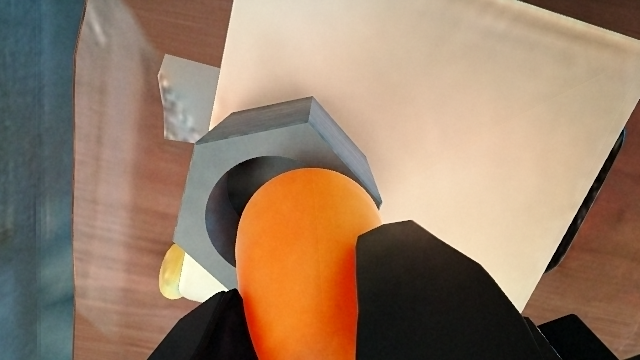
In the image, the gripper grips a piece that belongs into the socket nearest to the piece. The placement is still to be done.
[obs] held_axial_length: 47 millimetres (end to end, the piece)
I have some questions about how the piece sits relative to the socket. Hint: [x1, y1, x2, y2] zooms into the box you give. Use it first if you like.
[140, 30, 470, 360]
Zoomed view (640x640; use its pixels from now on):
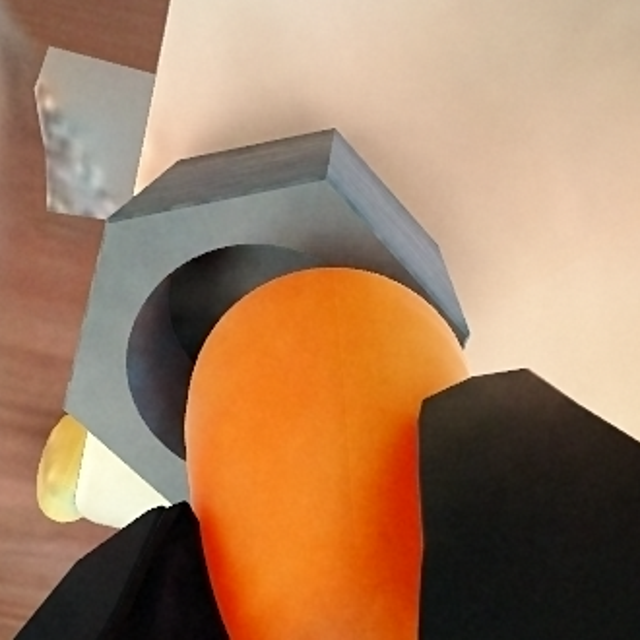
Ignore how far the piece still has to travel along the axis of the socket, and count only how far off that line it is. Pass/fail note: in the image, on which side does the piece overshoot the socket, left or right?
Right
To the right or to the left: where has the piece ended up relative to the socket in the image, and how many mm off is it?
To the right, 10 mm
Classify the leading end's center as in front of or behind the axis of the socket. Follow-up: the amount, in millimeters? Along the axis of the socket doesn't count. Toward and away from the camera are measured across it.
2 mm in front
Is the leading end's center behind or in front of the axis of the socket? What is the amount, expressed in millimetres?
2 mm in front
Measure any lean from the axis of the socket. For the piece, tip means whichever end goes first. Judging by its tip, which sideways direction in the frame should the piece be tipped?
Right
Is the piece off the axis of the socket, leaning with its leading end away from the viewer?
No
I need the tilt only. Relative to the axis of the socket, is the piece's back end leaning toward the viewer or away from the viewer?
Away
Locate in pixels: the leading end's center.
(332, 392)
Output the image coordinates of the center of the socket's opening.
(261, 373)
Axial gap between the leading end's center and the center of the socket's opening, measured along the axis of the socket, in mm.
6 mm
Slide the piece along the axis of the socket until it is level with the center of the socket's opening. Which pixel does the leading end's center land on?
(334, 373)
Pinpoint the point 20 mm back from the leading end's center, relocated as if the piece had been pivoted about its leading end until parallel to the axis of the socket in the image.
(328, 478)
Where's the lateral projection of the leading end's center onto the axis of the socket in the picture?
(257, 392)
